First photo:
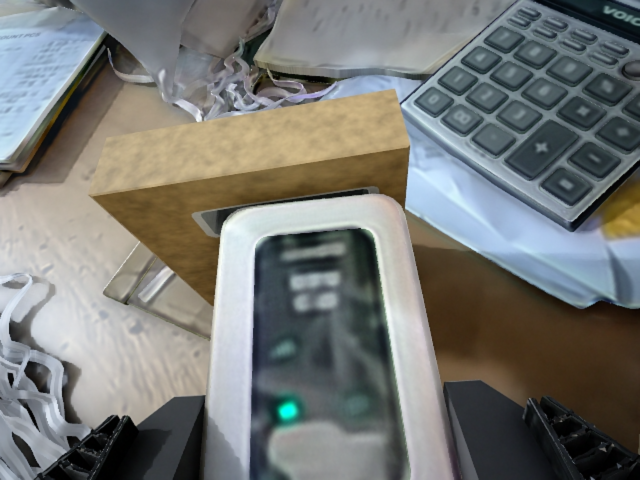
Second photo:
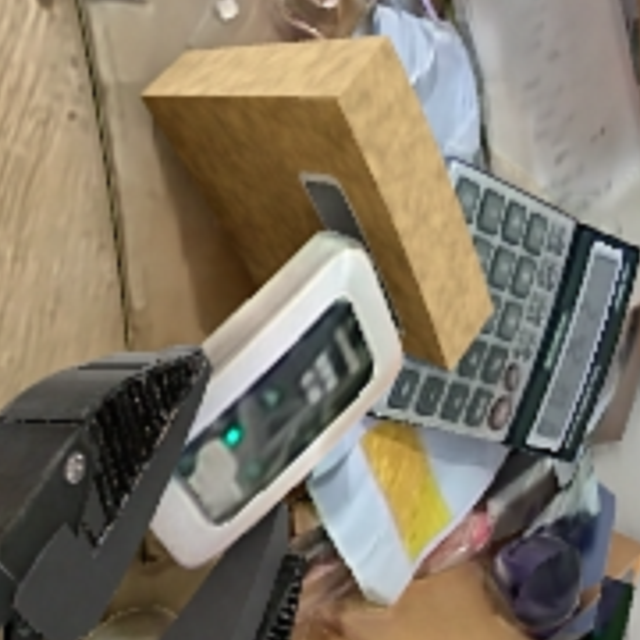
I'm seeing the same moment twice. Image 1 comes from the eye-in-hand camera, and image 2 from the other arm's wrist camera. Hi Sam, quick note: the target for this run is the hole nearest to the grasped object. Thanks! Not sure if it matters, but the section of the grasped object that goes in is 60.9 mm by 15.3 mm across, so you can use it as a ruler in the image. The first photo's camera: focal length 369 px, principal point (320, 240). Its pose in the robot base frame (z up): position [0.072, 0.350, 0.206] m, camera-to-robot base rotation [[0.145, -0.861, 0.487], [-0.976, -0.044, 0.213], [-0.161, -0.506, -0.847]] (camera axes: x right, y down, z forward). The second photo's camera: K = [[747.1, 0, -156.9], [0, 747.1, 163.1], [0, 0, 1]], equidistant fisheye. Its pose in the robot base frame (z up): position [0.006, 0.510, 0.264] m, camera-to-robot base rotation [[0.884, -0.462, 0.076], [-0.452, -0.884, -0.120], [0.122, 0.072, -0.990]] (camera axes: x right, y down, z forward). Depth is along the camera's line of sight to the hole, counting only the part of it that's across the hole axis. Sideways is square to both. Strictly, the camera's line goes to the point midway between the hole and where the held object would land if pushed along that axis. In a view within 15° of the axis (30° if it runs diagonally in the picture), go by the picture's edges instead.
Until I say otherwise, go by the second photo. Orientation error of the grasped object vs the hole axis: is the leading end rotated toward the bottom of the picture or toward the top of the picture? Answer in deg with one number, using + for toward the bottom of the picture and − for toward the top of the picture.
3
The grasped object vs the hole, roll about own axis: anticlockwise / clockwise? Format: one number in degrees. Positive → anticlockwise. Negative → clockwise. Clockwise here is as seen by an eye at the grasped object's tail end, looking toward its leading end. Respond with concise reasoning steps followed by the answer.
Across its leading end, its midline runs from (358, 287) to (389, 300)
Matched to the hole, that would run from (359, 288) to (388, 299)
So it's rolled about 2° clockwise
Answer: -2
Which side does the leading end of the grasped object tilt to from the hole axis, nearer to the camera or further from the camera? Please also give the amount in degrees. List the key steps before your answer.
If it were straight, the grasped object would be seen about 65° from end-on
It's seen about 66° from end-on
Its tail end leans 66 - 65 = 1° further from the camera, so its leading end points nearer to the camera
Answer: 1 degree nearer
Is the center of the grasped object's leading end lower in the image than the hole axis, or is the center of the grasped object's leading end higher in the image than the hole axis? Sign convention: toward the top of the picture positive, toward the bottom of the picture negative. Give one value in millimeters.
-11.5
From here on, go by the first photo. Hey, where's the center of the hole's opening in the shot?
(287, 213)
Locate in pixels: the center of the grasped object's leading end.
(311, 208)
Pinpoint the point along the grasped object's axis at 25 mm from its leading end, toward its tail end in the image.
(315, 274)
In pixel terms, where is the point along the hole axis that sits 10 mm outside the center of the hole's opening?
(288, 236)
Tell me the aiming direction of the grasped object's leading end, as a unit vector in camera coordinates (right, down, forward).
[-0.06, -0.88, 0.48]
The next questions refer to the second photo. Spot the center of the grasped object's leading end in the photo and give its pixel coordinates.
(373, 293)
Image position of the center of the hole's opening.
(356, 258)
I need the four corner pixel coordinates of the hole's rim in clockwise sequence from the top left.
(301, 179), (339, 185), (403, 332), (369, 319)
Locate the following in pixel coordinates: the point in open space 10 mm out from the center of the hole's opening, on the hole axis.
(338, 280)
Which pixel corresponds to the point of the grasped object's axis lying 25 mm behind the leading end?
(321, 350)
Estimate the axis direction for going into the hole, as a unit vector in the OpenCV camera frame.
[0.77, -0.64, 0.05]
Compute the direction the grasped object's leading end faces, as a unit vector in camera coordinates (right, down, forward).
[0.78, -0.62, 0.00]
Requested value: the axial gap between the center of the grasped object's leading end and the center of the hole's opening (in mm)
3.9
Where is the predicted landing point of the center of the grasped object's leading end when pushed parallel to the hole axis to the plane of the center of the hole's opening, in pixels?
(380, 284)
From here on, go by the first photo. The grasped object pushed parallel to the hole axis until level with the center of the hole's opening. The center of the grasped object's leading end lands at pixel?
(311, 199)
